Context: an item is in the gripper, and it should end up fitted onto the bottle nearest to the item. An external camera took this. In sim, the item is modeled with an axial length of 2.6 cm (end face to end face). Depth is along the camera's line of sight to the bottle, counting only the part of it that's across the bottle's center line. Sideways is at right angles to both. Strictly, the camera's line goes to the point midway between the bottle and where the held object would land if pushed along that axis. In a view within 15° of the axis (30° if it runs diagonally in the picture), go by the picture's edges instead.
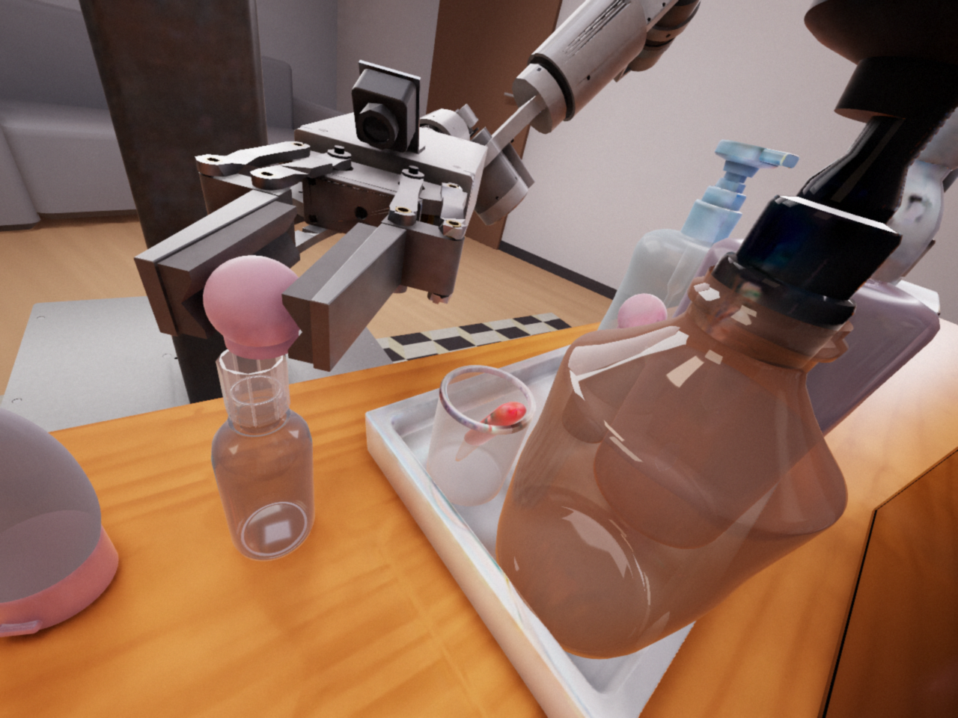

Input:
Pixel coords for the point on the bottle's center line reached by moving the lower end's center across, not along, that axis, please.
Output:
(249, 340)

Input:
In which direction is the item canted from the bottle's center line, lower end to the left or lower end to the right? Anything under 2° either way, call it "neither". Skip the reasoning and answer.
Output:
neither

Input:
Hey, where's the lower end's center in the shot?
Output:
(263, 340)

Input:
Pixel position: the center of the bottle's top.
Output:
(252, 357)

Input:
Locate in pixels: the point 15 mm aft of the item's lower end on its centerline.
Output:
(258, 296)

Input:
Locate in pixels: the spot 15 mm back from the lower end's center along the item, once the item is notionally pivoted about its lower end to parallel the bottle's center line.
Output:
(258, 295)

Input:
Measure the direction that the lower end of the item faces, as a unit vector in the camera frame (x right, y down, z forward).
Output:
[-0.23, 0.79, 0.57]

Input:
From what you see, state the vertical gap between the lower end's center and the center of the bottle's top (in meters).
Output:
0.0062 m

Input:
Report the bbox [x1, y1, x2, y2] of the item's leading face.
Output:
[225, 323, 299, 360]

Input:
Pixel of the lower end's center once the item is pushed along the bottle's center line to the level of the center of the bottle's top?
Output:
(265, 357)
